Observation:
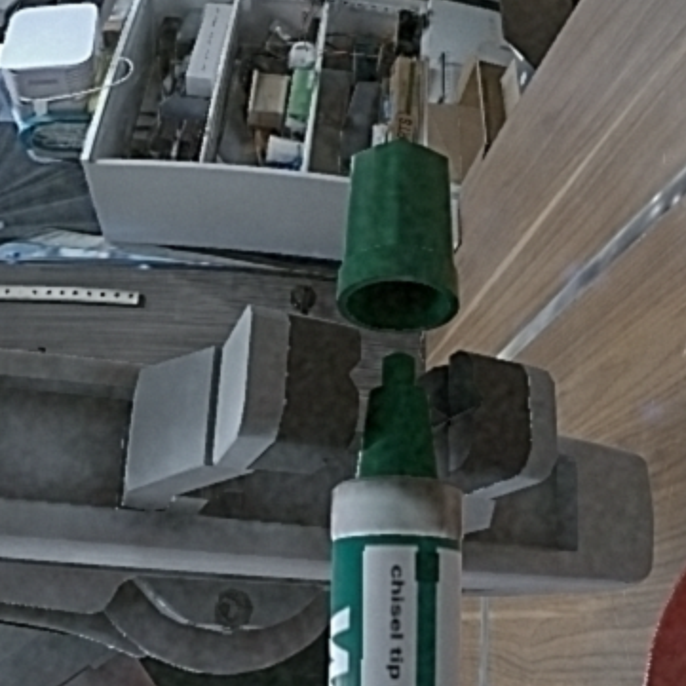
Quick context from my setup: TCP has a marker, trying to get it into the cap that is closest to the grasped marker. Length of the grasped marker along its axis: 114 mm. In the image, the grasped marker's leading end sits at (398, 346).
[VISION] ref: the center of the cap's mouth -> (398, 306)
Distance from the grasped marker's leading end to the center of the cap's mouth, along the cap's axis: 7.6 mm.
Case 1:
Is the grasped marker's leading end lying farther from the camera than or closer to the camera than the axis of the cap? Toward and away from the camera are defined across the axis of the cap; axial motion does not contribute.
closer
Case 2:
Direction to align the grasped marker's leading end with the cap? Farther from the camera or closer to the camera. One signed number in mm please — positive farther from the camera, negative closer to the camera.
2.3
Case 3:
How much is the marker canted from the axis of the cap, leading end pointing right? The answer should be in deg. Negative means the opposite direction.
-1
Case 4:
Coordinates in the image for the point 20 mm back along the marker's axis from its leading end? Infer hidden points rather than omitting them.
(397, 489)
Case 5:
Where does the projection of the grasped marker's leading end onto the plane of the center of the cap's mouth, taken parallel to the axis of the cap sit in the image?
(399, 298)
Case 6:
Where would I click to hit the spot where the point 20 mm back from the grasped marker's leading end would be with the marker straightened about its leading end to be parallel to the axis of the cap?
(395, 488)
